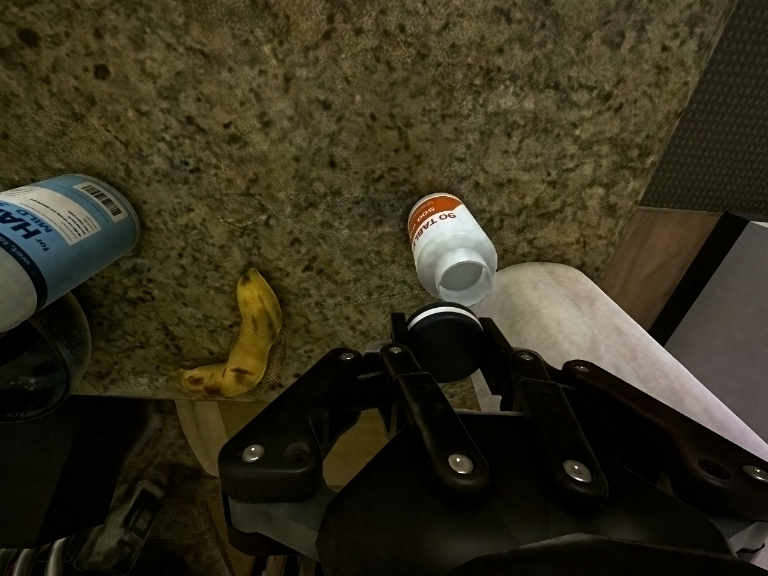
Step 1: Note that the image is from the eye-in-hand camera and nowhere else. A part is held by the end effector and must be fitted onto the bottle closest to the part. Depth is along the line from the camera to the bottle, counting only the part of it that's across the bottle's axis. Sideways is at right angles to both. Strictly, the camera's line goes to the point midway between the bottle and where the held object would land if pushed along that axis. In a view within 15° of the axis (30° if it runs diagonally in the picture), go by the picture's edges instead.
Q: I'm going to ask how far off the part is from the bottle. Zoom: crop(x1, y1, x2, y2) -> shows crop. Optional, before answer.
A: crop(320, 220, 520, 420)
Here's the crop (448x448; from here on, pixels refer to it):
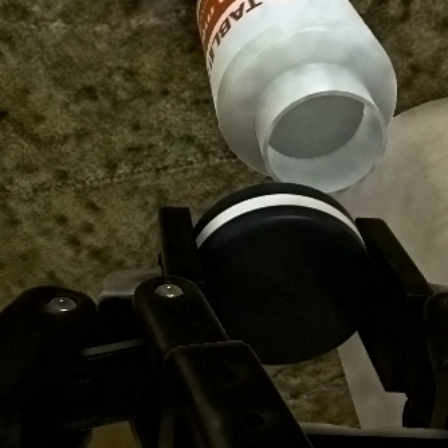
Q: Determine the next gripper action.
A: Swing the part's tail end 4.2° away from the viewer, pivoting on its leading end. Shift the part 20.2 mm to the right and 4.1 mm toward the viewer. Then push it straight on.
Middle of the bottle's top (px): (325,146)
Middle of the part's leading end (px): (272,257)
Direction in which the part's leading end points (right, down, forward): [0.01, -0.46, 0.89]
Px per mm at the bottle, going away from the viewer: 3.3
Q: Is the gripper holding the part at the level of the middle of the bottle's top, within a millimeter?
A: No
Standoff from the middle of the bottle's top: 30.0 mm
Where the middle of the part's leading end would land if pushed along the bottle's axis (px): (253,183)
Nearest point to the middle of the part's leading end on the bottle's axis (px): (355,216)
